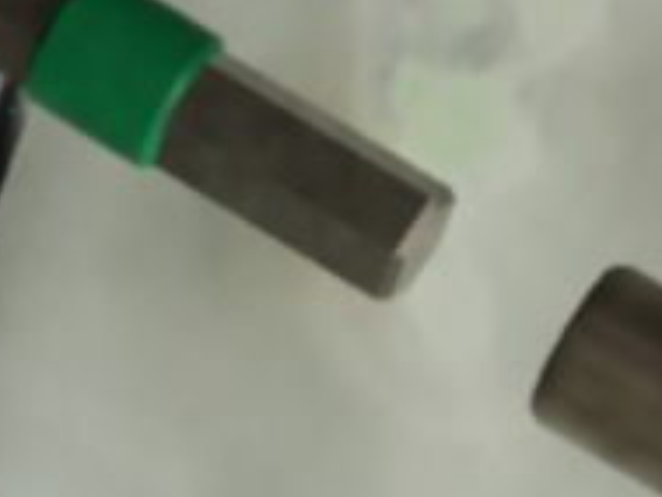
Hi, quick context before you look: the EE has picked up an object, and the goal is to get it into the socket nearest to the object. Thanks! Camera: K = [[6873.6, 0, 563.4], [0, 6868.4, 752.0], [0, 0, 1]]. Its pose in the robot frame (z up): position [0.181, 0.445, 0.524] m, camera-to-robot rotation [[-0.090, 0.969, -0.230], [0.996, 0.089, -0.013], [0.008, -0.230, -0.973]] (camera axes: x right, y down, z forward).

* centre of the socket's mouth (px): (574, 339)
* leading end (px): (423, 249)
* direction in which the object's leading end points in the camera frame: [0.85, 0.52, -0.12]
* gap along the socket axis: 10.8 mm
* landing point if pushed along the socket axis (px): (563, 331)
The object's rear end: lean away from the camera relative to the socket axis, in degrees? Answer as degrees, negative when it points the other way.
0
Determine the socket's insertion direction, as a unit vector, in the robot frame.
[0.44, 0.90, 0.02]
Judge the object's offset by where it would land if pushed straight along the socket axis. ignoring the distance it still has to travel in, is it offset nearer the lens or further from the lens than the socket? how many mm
nearer the lens, 5.6 mm
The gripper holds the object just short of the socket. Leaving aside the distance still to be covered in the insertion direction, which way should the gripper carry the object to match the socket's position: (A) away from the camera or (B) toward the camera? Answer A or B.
A
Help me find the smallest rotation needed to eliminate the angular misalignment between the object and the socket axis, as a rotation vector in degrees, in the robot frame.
[1, 0, 1]
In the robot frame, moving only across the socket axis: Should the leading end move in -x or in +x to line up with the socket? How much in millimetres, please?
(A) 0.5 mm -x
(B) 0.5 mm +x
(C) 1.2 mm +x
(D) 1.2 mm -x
D
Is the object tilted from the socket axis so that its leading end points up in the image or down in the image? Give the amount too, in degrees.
down, 1 degree
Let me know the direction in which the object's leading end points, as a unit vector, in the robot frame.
[0.45, 0.89, 0.00]
